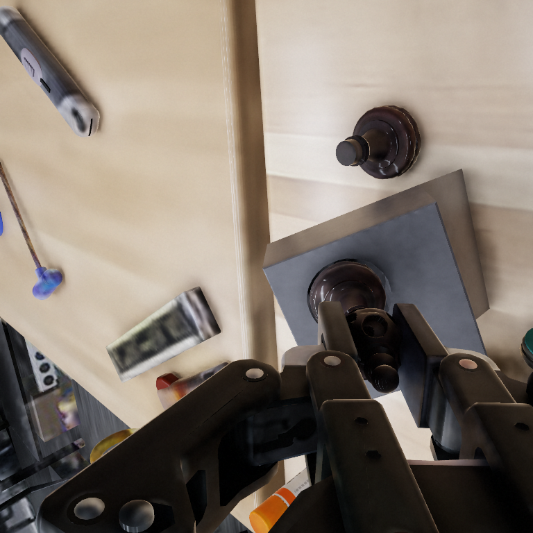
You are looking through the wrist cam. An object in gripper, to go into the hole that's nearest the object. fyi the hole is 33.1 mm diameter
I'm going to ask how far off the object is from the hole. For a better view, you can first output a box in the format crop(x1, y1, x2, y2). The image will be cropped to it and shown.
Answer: crop(250, 190, 500, 440)
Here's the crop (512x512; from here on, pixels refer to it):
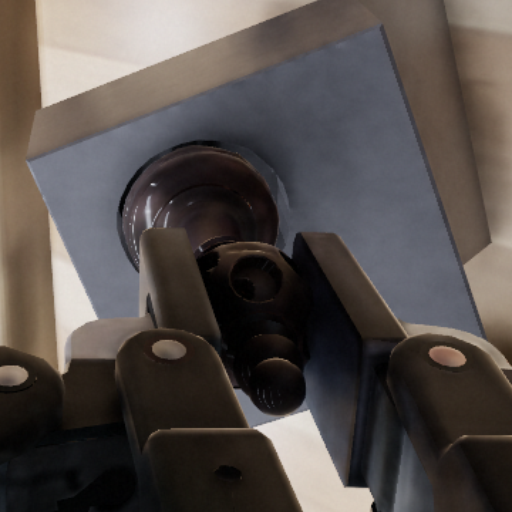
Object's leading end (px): [196, 215]
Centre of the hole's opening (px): [203, 221]
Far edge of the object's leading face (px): [211, 283]
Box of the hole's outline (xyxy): [116, 139, 290, 299]
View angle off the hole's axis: 24 degrees
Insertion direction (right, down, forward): [0.06, -0.34, 0.94]
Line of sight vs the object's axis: 22 degrees
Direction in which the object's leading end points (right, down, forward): [-0.03, -0.28, 0.96]
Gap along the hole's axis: 5 mm
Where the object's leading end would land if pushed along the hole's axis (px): [194, 206]
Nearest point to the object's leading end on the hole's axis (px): [205, 230]

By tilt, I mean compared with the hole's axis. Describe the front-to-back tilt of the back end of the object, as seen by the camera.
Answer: Leaning toward the camera

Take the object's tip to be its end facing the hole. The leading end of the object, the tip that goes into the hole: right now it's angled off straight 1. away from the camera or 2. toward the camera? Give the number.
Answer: 1

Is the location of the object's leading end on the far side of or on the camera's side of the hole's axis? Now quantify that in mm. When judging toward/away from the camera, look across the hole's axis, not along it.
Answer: Camera's side, 3 mm

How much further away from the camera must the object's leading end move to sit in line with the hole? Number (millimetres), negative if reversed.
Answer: 3

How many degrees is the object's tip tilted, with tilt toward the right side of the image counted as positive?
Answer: -6°

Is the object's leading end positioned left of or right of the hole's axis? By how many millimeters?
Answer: Left, 1 mm
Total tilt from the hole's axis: 6 degrees
